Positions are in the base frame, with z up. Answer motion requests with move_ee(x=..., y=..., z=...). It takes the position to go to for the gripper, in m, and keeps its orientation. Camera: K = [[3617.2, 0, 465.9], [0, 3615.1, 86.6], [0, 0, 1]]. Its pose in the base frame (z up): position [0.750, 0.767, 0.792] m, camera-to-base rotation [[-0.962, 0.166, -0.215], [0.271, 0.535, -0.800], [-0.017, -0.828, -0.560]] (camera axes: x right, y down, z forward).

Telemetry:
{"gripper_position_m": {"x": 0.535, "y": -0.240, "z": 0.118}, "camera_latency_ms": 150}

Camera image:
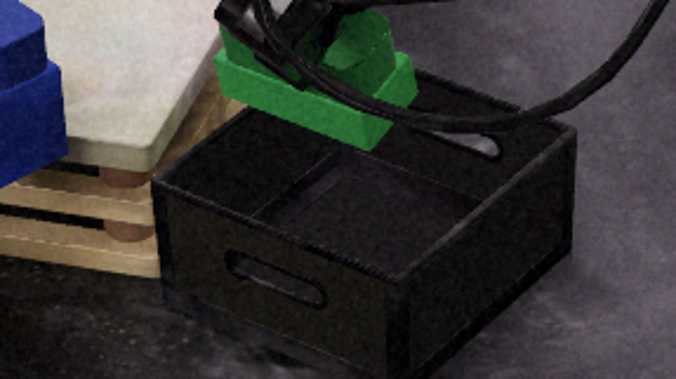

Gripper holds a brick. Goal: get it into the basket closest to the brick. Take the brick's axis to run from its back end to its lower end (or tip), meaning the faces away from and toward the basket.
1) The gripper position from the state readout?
{"x": 0.535, "y": -0.240, "z": 0.118}

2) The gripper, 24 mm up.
move_ee(x=0.535, y=-0.240, z=0.142)
